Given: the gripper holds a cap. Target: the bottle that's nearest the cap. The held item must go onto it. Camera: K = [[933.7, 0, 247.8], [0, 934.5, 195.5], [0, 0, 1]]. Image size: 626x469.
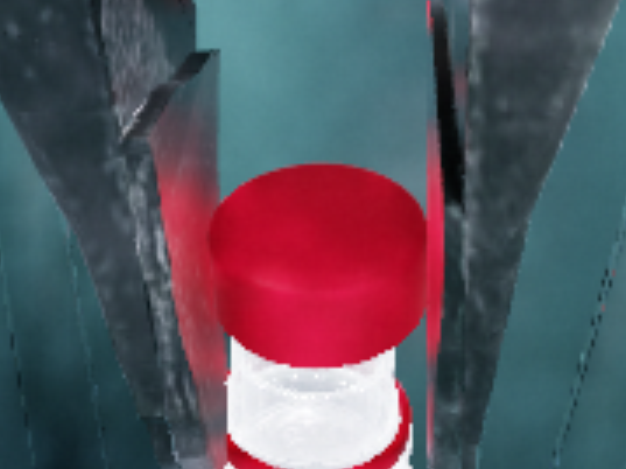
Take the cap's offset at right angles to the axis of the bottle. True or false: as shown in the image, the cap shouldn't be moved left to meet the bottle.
False
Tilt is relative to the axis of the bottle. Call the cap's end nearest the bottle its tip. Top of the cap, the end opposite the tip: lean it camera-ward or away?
Away
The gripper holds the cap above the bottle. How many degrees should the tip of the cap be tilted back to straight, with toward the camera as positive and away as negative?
+6°
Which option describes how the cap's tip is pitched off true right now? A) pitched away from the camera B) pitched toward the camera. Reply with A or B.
A
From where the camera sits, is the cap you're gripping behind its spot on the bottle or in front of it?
Behind
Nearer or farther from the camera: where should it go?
nearer
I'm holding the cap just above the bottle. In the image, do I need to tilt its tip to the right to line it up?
No
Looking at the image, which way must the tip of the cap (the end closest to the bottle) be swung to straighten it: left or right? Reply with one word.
left
